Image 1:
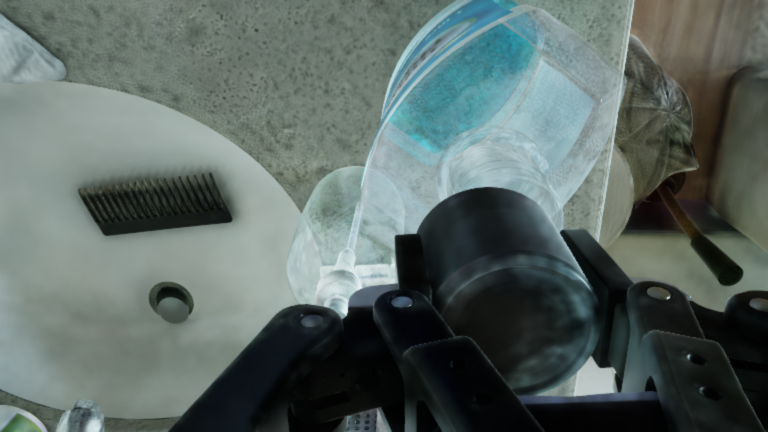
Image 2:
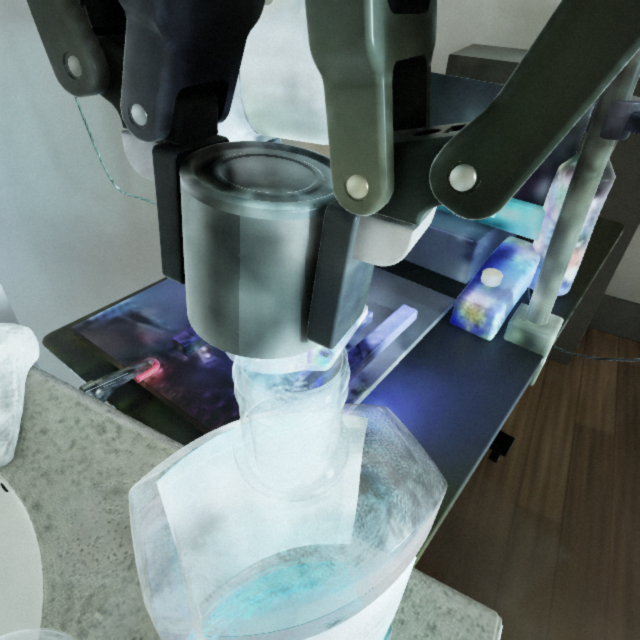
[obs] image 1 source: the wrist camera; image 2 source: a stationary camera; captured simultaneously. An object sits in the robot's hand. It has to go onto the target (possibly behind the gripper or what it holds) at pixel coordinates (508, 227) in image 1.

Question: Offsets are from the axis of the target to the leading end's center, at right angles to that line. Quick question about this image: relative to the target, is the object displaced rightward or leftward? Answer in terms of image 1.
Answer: It's displaced leftward.
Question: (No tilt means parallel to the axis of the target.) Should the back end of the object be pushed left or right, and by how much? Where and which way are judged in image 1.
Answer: Left, 4°
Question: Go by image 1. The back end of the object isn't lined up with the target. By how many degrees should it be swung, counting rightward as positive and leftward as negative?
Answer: -4°
